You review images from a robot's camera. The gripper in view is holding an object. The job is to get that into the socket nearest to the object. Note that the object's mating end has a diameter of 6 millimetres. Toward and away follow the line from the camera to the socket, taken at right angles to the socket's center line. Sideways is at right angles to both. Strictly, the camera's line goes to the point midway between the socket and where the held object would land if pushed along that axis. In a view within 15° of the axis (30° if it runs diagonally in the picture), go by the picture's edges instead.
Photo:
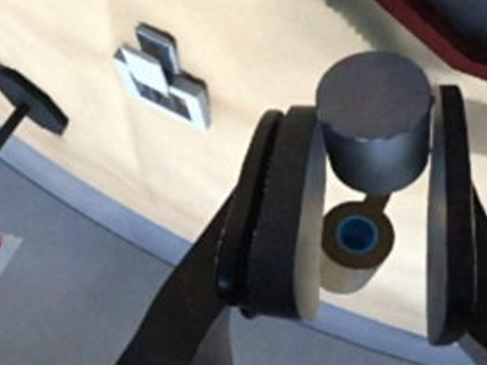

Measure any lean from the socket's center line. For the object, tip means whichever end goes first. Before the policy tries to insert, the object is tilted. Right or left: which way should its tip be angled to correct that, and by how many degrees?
Left, 13.9 degrees
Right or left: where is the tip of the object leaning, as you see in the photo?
right
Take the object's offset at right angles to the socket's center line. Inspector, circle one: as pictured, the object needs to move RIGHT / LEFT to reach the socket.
Left
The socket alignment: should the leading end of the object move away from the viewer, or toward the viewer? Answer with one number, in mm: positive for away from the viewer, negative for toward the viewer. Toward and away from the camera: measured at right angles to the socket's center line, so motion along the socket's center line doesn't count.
1.2
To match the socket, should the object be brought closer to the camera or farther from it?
Farther
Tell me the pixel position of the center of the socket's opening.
[357, 234]
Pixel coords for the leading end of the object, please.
[383, 191]
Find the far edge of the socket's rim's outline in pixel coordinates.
[364, 220]
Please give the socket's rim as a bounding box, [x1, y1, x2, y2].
[339, 218, 374, 250]
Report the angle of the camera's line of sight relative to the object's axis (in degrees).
27.5 degrees
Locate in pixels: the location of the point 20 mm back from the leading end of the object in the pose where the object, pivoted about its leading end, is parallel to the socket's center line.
[401, 155]
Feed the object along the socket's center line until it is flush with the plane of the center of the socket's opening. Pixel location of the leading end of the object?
[358, 239]
